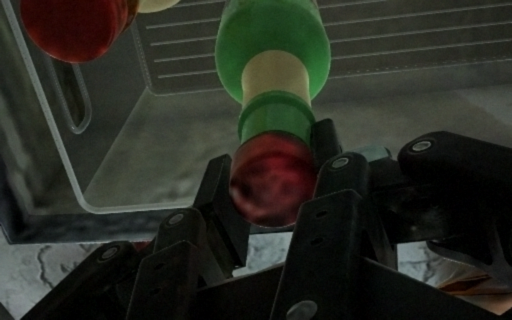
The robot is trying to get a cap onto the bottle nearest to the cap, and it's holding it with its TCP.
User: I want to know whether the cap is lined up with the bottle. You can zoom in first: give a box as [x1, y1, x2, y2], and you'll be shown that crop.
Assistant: [200, 120, 340, 260]
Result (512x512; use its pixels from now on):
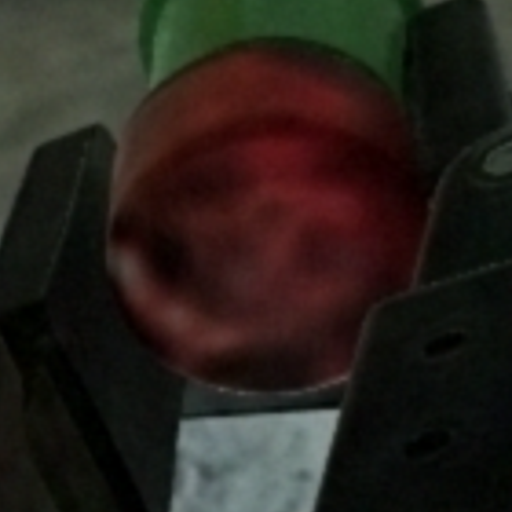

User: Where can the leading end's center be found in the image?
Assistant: [266, 180]

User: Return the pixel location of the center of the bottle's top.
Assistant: [279, 154]

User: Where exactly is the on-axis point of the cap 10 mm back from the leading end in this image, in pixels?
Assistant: [273, 248]

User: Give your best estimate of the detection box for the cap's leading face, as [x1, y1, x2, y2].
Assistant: [112, 41, 421, 307]

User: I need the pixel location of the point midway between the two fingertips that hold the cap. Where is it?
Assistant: [292, 163]

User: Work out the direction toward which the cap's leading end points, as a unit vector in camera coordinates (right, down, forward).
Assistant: [-0.02, -0.49, 0.87]

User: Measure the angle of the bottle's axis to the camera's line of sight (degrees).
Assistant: 32 degrees

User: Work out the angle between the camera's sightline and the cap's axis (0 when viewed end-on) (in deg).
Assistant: 31 degrees

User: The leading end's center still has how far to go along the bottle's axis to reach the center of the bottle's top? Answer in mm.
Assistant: 1.1 mm

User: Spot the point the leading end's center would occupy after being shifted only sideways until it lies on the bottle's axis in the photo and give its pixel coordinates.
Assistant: [278, 161]

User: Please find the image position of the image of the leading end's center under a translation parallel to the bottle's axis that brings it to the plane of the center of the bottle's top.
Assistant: [267, 172]

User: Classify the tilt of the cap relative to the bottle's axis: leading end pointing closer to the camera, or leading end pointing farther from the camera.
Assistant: Farther

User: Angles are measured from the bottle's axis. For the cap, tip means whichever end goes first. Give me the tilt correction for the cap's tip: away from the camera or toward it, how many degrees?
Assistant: Toward the camera, 2°

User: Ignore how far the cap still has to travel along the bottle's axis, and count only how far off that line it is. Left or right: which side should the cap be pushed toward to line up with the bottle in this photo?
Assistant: right

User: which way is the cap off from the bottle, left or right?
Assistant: left

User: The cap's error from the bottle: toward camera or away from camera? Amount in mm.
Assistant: Away from camera, 1.8 mm.

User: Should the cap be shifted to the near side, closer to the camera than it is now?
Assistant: Yes
